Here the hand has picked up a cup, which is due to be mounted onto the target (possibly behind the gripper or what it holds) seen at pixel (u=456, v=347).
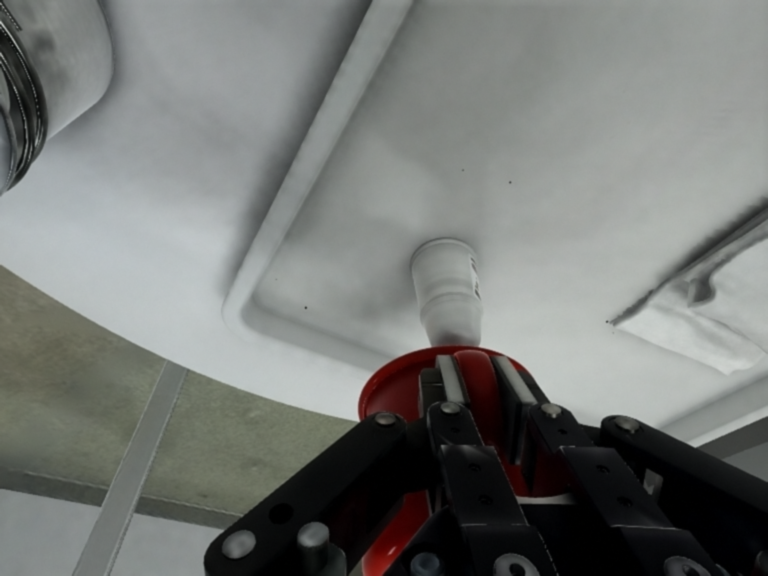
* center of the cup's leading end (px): x=447, y=406
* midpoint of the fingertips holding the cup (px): x=468, y=380
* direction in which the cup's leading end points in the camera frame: [0.01, -0.60, 0.80]
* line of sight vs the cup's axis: 53°
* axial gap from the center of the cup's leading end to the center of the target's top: 32.2 mm
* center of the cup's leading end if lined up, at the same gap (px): x=464, y=398
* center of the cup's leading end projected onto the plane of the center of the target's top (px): x=441, y=355
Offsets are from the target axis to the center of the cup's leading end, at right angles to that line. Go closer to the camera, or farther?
Closer.
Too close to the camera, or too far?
Too far.
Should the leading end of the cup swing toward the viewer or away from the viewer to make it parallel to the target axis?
toward
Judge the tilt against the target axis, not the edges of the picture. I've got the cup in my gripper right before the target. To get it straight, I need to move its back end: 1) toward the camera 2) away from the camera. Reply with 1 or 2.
2
